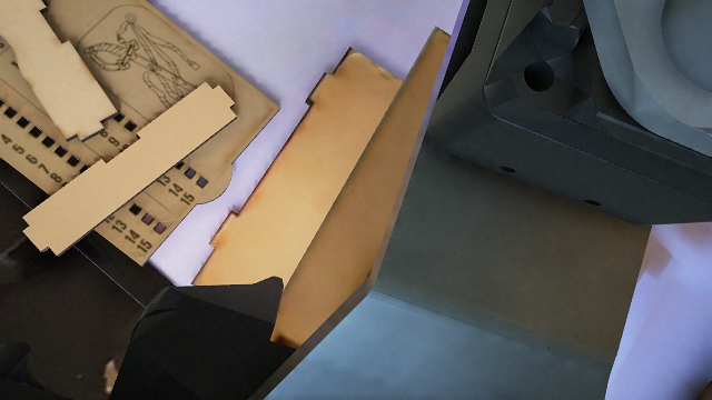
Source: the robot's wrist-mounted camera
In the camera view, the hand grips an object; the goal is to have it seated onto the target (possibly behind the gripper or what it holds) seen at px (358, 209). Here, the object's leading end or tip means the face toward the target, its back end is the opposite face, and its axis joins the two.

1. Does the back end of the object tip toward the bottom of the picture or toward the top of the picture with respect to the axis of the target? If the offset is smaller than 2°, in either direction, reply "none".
Up
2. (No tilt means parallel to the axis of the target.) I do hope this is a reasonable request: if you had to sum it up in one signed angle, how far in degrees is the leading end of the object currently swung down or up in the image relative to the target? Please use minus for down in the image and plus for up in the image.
-5°
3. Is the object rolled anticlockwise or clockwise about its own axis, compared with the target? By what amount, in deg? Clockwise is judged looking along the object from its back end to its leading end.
Anticlockwise, 1°
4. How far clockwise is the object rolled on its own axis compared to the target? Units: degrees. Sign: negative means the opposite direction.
-1
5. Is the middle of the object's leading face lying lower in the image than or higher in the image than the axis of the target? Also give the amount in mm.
Lower, 2 mm
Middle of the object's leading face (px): (381, 190)
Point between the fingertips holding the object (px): (316, 311)
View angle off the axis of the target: 16°
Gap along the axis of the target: 48 mm
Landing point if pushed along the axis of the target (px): (352, 214)
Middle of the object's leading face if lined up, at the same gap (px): (388, 183)
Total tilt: 5°
